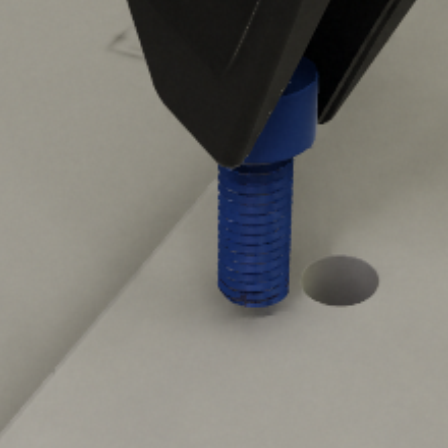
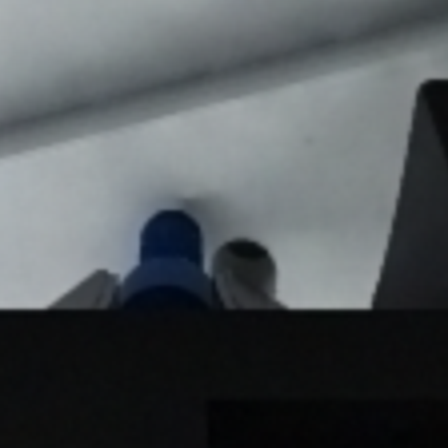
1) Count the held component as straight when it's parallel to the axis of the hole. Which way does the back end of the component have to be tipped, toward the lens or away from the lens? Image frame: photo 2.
Away from the lens
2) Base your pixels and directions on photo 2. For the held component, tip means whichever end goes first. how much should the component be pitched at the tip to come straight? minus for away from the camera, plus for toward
+3°
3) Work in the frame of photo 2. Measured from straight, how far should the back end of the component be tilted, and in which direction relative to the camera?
3°, away from the camera
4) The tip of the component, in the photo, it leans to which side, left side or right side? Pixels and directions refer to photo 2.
left
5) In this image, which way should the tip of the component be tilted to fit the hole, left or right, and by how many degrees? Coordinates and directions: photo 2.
Right, 5 degrees
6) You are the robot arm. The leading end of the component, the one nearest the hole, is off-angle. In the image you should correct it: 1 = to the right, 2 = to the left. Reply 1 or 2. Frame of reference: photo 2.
1
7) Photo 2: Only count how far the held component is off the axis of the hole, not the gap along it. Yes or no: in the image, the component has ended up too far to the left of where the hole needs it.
Yes
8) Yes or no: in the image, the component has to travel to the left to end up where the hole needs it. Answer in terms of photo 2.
No
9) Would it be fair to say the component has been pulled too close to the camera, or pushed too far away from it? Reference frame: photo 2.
pulled
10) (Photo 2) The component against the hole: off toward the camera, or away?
toward the camera
